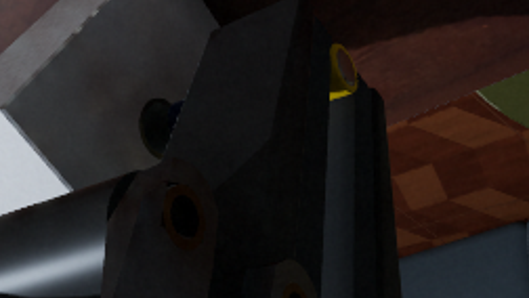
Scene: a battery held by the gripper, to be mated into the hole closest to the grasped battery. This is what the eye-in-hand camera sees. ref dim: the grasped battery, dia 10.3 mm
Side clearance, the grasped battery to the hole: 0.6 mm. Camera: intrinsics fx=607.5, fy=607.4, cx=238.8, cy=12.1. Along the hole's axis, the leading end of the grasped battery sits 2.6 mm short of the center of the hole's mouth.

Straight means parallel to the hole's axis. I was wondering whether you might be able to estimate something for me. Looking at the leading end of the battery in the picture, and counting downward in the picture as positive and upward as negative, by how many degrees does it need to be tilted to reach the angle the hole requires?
-5°

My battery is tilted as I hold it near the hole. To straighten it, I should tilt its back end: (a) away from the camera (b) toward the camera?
b

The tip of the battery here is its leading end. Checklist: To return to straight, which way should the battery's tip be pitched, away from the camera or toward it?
The tip should be pitched 4° away from the camera.

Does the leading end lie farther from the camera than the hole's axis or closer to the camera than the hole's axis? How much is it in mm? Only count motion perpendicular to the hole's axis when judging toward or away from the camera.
Farther, 2.3 mm

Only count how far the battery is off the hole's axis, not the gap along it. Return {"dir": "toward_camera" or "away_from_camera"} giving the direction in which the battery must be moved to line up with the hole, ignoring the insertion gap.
{"dir": "toward_camera"}

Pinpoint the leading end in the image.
(176, 125)

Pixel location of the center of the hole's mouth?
(161, 128)

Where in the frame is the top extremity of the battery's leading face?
(171, 105)

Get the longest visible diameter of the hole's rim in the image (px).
50 px

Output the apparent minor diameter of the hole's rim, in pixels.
34 px

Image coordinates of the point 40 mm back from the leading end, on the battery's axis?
(328, 73)

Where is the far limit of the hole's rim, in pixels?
(177, 124)

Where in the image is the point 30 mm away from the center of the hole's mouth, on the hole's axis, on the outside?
(268, 103)

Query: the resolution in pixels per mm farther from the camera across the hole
3.0

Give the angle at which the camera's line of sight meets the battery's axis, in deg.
52°

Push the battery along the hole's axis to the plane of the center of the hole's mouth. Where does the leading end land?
(168, 127)

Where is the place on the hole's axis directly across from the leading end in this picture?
(169, 126)
